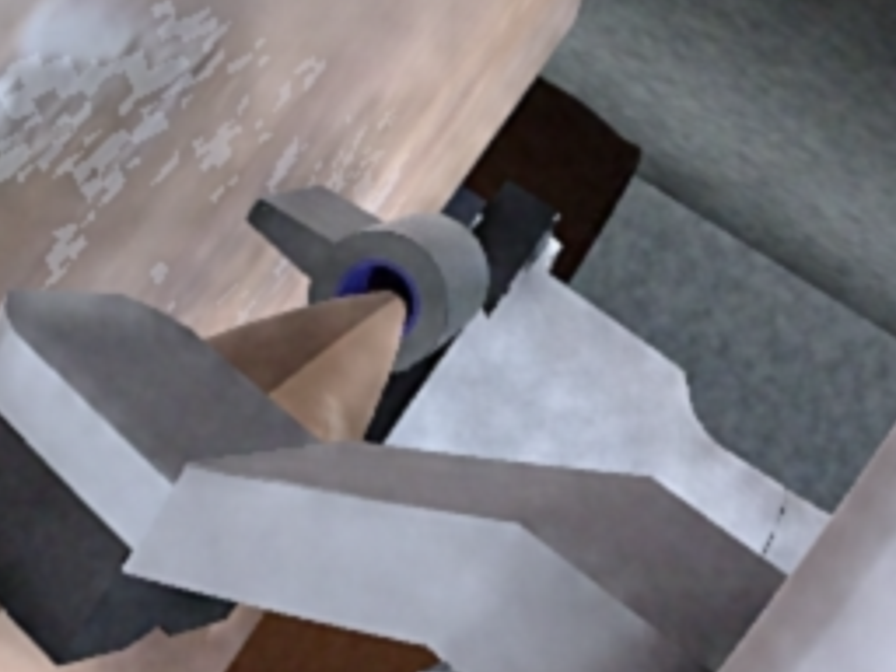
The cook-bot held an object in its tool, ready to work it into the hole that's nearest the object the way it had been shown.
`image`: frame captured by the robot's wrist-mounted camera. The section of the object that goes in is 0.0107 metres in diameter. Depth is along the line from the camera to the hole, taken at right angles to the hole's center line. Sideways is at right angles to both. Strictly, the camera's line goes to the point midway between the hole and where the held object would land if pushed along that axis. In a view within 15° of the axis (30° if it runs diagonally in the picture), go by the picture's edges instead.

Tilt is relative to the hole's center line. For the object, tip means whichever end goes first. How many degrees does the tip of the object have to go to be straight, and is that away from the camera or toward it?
2°, toward the camera
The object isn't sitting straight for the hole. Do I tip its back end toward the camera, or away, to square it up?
Away
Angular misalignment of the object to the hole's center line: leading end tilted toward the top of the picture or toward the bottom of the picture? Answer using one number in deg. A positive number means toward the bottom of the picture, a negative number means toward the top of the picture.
-3
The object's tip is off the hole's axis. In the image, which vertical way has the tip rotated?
Up
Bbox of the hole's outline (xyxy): [340, 265, 413, 339]
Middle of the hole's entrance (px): (376, 302)
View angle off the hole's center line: 17°
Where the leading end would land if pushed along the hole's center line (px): (392, 306)
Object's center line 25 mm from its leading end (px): (354, 339)
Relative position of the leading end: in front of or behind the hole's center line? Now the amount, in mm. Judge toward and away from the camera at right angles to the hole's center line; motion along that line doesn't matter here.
2.0 mm in front
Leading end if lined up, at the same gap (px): (371, 305)
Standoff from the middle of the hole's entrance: 3.0 mm
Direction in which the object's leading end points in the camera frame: [0.16, 0.00, 0.99]
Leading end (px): (387, 309)
